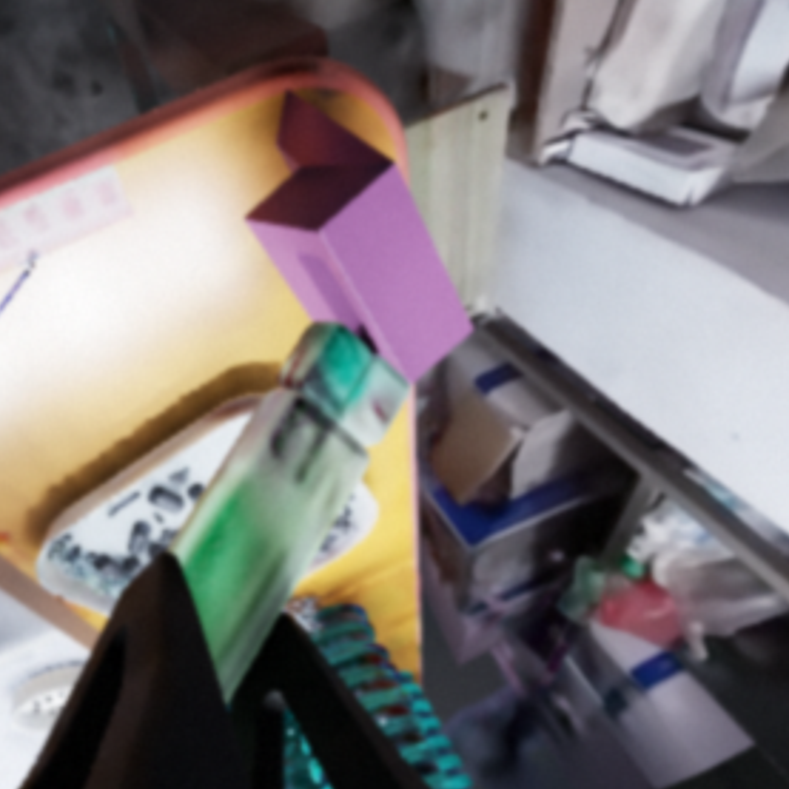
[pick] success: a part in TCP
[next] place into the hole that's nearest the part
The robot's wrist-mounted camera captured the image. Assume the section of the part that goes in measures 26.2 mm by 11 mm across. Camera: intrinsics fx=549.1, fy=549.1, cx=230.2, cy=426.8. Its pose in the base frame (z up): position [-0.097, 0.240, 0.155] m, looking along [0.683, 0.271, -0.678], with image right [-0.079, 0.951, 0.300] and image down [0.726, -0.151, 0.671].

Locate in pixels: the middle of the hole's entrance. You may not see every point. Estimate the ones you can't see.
(339, 305)
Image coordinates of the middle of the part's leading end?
(367, 350)
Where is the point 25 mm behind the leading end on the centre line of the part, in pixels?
(306, 450)
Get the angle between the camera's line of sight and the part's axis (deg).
70
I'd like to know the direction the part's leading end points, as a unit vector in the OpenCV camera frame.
[0.53, -0.84, 0.10]
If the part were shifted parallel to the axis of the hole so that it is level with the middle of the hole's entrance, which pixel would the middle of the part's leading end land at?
(387, 333)
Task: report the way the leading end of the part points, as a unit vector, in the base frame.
[-0.59, 0.66, -0.47]
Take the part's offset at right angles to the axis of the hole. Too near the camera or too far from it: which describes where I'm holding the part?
Too near the camera.
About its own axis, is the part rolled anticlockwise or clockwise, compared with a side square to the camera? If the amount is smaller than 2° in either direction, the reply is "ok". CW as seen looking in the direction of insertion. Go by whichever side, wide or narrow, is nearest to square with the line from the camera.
Clockwise
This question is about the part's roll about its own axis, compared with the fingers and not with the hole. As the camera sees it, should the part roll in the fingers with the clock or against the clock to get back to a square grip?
against the clock
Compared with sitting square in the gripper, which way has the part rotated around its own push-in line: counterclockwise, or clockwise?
It has rotated clockwise, by 7 degrees.
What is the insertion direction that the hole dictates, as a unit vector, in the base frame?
[-0.54, 0.81, -0.21]
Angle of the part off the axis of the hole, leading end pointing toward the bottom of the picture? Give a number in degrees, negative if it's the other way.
-16
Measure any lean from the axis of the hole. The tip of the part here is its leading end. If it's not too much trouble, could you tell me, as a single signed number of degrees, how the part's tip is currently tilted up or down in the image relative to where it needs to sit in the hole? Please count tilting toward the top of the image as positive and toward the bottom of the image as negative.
+16°
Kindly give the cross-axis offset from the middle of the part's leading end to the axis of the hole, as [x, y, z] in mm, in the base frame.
[3.0, -2.4, -16.9]
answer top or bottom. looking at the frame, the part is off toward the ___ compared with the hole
bottom
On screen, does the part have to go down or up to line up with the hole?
Up
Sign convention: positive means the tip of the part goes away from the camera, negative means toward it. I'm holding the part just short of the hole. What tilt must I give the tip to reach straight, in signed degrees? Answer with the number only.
-6
